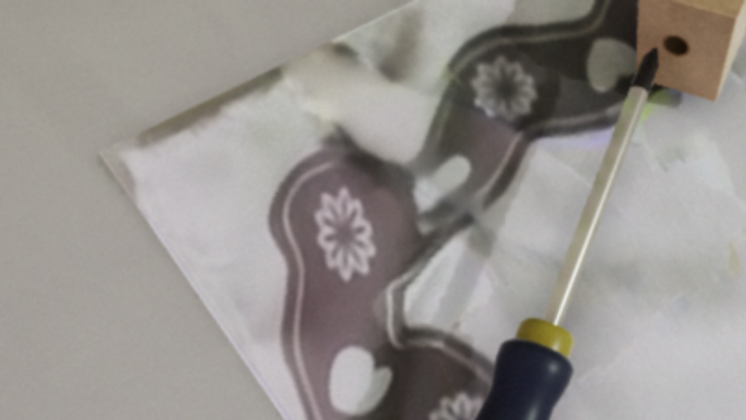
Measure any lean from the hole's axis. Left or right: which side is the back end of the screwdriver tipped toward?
Right

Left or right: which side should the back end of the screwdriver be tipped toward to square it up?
Left

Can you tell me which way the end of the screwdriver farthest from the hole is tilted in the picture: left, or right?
Right

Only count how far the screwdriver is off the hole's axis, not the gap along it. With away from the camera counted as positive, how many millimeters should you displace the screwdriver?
2.6 mm

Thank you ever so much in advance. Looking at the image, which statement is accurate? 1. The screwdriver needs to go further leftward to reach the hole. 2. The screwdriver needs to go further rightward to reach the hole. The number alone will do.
2

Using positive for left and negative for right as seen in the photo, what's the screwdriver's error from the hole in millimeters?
+5.8 mm
